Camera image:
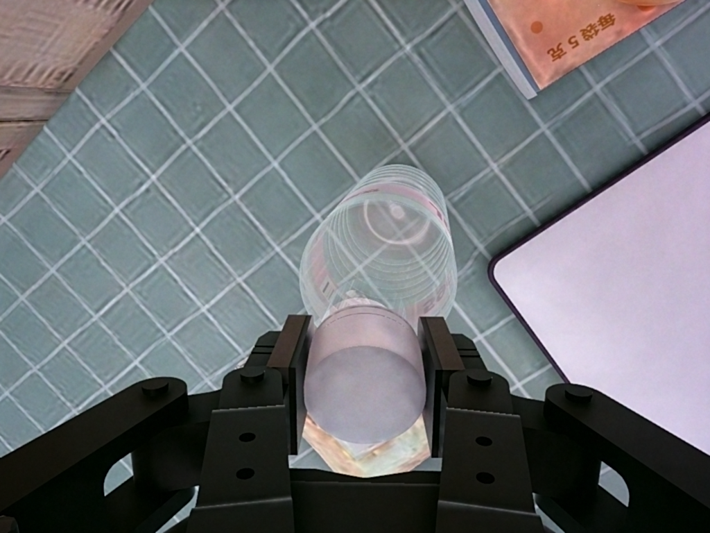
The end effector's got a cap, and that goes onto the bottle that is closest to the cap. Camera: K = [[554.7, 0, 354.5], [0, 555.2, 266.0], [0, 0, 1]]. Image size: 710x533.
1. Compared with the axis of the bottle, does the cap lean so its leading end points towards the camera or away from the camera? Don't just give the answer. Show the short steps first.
Leading end at [365, 351]
20 mm back along its center line: [364, 395]
If it were straight, that would be at [356, 385]
The difference has a component of 7.8 px away from the camera
At about 3.59 px/mm, that's 7.8 / 3.59 = 2.2 mm
Its tail end leans asin(2.2 / 20) = 6° that way, so its leading end points towards the camera
Answer: towards
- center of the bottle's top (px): [360, 338]
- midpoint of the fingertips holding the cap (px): [365, 356]
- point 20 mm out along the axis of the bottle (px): [351, 367]
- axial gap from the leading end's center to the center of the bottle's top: 13.3 mm
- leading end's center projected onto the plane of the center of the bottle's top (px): [369, 333]
